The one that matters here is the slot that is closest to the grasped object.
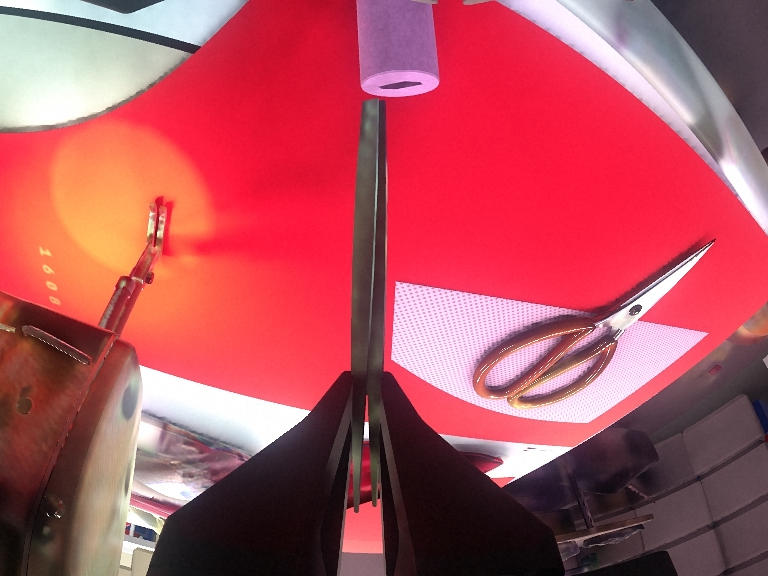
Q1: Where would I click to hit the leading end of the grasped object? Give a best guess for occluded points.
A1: [373, 100]

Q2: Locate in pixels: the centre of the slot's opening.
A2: [400, 85]

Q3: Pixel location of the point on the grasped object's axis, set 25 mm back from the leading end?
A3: [371, 181]

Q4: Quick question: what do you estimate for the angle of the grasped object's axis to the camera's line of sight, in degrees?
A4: 64

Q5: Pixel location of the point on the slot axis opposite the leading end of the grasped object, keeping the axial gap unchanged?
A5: [401, 99]

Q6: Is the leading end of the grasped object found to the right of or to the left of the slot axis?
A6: Left

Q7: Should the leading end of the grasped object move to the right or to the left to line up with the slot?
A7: Right

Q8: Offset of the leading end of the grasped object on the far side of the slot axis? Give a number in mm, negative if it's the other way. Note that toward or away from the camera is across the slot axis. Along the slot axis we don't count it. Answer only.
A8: -0.6

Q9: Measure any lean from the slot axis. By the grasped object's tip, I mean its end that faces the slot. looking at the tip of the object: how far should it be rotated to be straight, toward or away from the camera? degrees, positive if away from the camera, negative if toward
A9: -9°

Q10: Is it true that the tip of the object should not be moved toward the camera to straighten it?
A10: No

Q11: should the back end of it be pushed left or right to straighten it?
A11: right

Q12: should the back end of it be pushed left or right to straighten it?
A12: right
